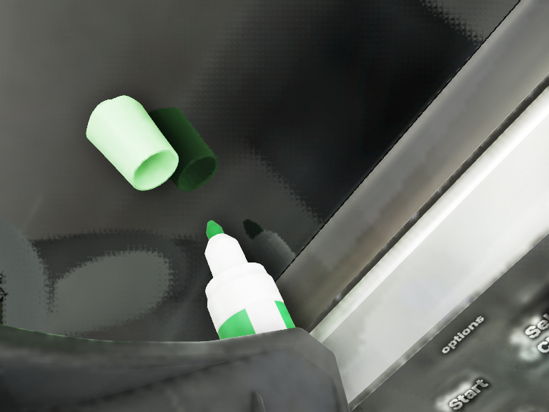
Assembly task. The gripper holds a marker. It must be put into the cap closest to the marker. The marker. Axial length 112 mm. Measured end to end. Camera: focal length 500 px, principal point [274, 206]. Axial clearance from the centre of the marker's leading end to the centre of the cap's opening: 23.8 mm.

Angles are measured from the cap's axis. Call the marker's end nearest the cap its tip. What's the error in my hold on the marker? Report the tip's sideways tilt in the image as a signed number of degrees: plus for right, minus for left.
14°
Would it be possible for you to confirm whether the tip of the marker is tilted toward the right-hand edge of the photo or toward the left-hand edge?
It is tilted toward the right-hand edge.
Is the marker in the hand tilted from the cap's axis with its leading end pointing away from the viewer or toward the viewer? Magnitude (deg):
8° away
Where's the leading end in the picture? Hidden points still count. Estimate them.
[210, 222]
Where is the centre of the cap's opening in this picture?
[155, 170]
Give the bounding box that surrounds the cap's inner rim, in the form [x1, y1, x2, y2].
[133, 151, 176, 188]
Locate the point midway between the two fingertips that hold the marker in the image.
[282, 364]
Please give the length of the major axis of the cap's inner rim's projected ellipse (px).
50
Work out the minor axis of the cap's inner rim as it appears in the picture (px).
28
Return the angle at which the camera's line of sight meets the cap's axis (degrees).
56
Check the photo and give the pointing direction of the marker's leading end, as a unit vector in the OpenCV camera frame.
[-0.40, -0.75, 0.52]
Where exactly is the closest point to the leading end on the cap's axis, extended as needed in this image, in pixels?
[203, 228]
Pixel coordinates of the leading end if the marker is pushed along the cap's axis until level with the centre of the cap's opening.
[162, 164]
